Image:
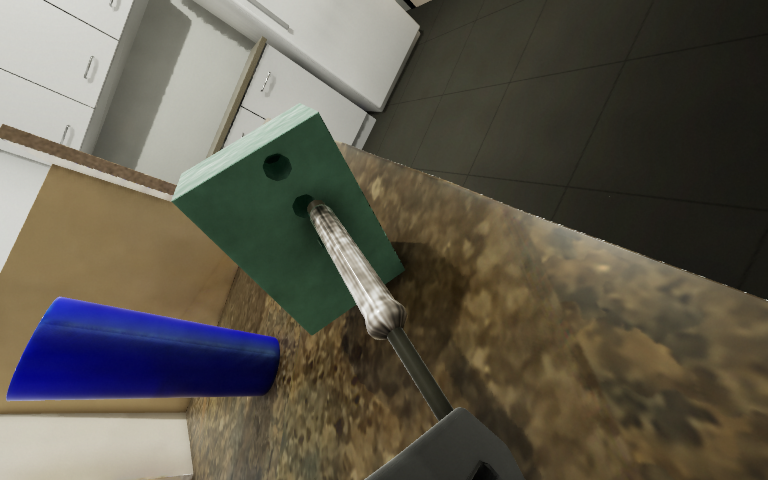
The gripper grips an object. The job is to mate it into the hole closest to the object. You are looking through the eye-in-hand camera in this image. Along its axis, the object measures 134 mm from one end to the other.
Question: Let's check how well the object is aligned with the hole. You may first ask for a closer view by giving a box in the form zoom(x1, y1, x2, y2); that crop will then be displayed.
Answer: zoom(260, 170, 360, 270)
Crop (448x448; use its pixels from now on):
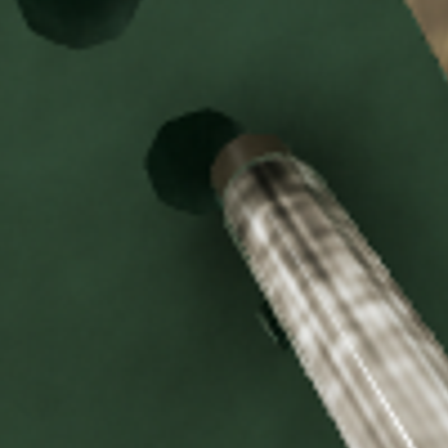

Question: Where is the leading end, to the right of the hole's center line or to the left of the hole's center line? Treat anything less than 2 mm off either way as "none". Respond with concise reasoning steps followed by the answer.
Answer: Leading end at (248, 162), hole at (203, 163)
Gap along the axis ≈ 1.1 mm
Pushed straight in, it lands at (246, 158)
Its miss has a component of 43.1 px to the right
Scale that way ≈ 9.92 px/mm
Offset = 43.1 / 9.92 = 4.3 mm
Answer: right

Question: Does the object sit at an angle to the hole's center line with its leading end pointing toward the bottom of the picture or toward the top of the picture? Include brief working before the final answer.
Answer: Leading end at (248, 162)
30 mm back along its center line: (361, 342)
If it were straight, that would be at (333, 289)
The difference has a component of 61.3 px toward the bottom of the picture
At about 10.15 px/mm, that's 61.3 / 10.15 = 6.0 mm
Its rear end leans asin(6.0 / 30) = 12° that way, so its leading end points toward the top of the picture
Answer: up

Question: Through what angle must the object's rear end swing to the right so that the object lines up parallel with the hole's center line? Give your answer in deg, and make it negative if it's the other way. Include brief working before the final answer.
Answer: Leading end at (248, 162)
30 mm back along its center line: (361, 342)
If it were straight, that would be at (333, 289)
The difference has a component of 25.4 px to the right
At about 11.45 px/mm, that's 25.4 / 11.45 = 2.2 mm
Its rear end leans asin(2.2 / 30) = 4° that way, so its leading end points to the left
Answer: -4

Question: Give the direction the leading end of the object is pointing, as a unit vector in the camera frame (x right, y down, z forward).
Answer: [-0.47, -0.60, 0.65]
